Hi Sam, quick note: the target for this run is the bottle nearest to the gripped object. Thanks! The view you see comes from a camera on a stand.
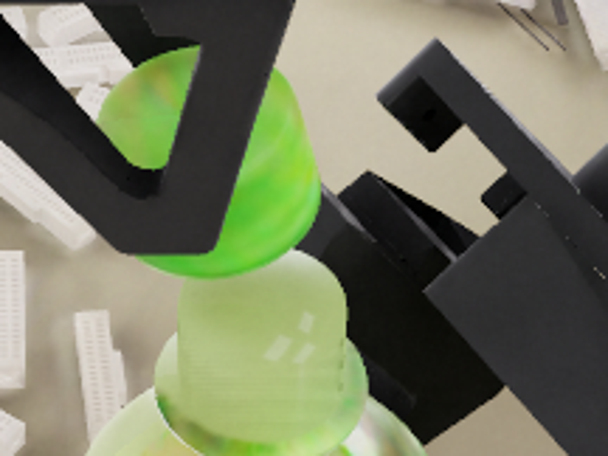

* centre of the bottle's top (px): (262, 306)
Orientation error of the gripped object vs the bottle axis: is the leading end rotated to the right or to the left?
right
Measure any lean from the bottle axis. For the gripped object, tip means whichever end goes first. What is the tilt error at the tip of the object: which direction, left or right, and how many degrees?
Right, 11°
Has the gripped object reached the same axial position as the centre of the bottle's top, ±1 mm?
no
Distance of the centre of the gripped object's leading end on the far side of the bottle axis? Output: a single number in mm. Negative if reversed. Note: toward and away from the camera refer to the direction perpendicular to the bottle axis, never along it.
12.4
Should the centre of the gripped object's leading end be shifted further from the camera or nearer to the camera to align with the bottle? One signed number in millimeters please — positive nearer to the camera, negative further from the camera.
12.4
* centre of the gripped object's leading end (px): (219, 206)
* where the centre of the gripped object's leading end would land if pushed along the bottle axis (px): (217, 240)
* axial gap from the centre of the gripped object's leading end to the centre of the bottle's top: 7.2 mm
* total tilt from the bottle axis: 12 degrees
